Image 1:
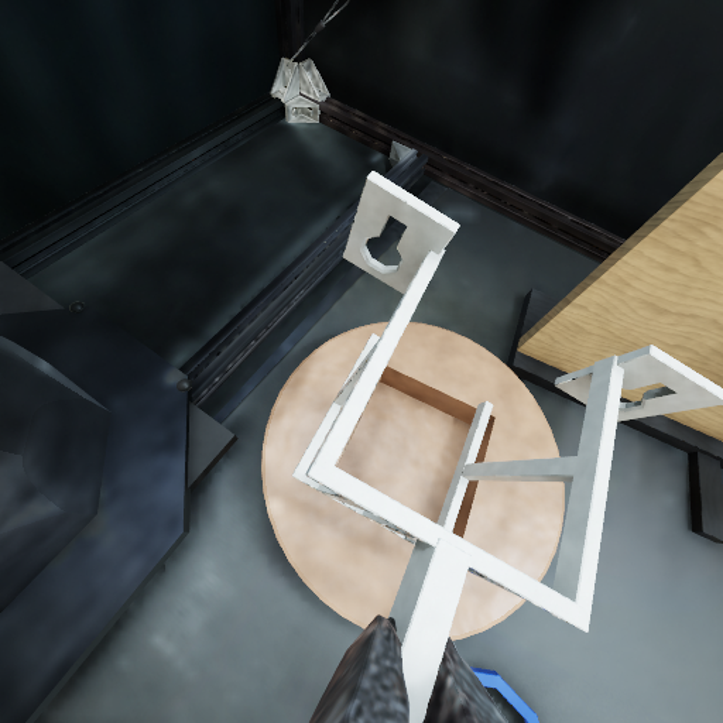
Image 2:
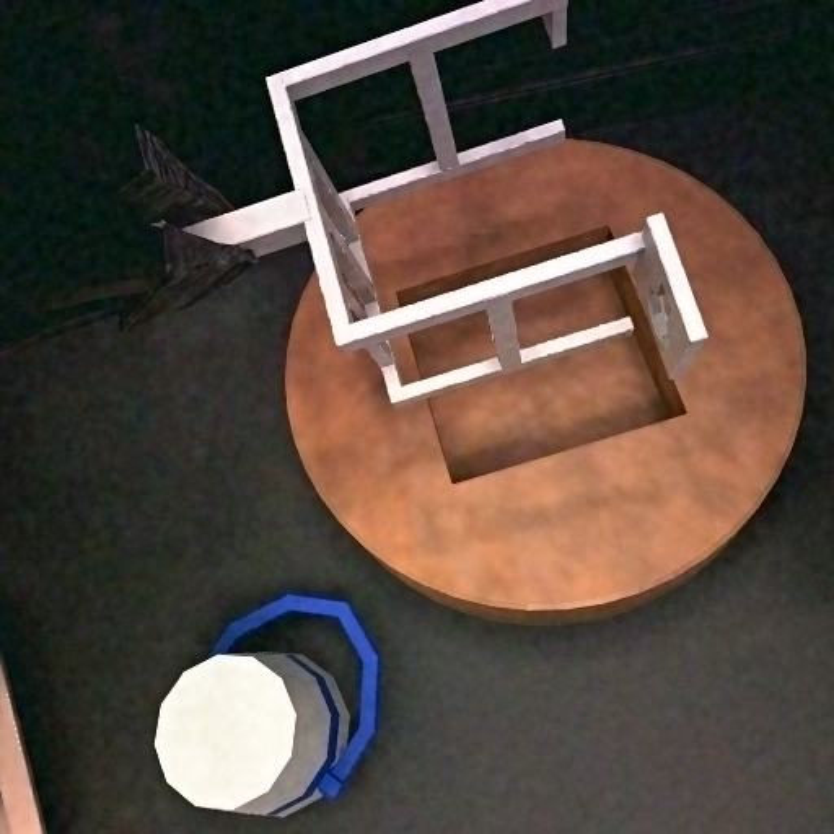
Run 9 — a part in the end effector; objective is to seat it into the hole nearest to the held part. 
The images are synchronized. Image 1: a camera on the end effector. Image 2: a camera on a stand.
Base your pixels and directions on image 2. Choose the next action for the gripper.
Tilt the part's back end 10.2° away from the viewer, pivoting on its leading end. Move the part 14 mm to the right and 13 mm toward the viewer. Then slide it straight in.
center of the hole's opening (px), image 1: [418, 447]
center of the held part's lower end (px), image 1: [398, 438]
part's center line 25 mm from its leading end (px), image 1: [422, 430]
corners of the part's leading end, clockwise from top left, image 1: [368, 338], [485, 407], [434, 556], [290, 476]
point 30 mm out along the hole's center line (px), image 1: [435, 434]
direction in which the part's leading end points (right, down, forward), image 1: [-0.25, 0.33, 0.91]
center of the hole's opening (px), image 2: [533, 349]
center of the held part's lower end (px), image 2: [479, 267]
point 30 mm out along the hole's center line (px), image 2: [530, 306]
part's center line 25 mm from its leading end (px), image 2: [471, 235]
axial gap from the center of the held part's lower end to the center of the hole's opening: 34 mm
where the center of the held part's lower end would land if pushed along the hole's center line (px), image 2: [488, 318]
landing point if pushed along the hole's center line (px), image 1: [385, 452]
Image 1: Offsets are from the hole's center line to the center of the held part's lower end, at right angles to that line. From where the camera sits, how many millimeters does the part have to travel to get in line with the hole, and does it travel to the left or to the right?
19 mm, to the right
